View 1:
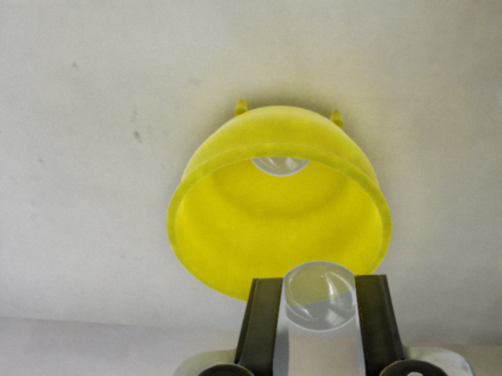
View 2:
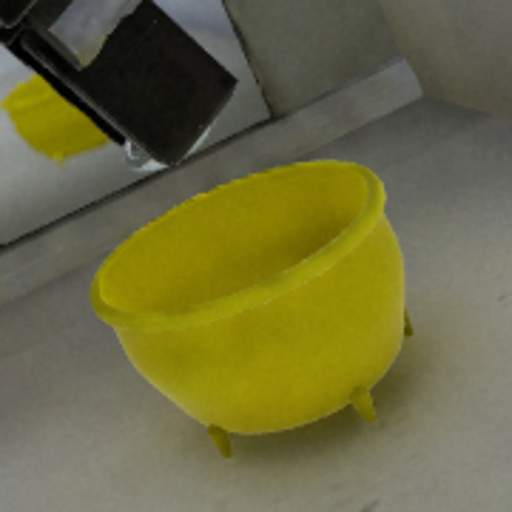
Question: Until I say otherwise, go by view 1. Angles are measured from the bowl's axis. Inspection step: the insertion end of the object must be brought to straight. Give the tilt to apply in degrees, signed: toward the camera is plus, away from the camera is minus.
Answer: 8°
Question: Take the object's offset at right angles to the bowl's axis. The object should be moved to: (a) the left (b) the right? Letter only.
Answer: a
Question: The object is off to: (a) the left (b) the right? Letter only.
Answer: b
